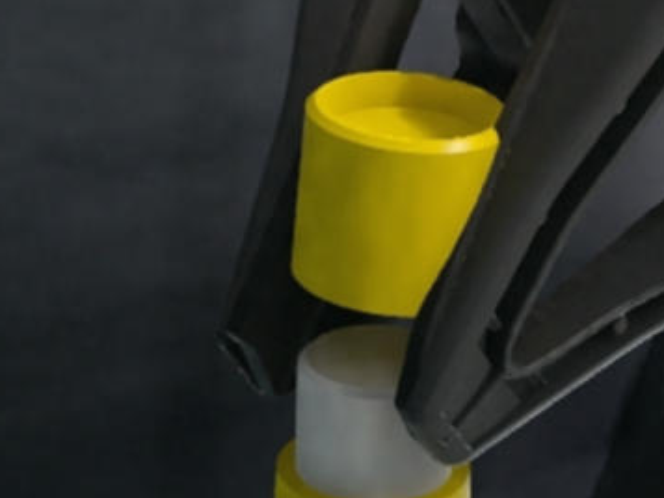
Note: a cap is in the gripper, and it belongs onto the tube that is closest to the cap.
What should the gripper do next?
Swing the cap's back end 3° to the left and 3° toward the viewer, pivoting on its lower end. Shift the cap 1.9 mm to the left and 2.3 mm toward the viewer. Then guide it straight on.
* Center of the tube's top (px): (376, 356)
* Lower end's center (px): (394, 274)
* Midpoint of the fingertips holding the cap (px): (345, 392)
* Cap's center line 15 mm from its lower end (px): (405, 162)
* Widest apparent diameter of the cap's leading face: 208 px
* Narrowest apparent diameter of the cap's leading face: 81 px
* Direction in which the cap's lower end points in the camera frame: [-0.10, 0.93, 0.36]
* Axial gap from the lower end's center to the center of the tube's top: 10.2 mm
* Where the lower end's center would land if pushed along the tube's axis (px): (392, 348)
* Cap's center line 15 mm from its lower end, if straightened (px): (398, 164)
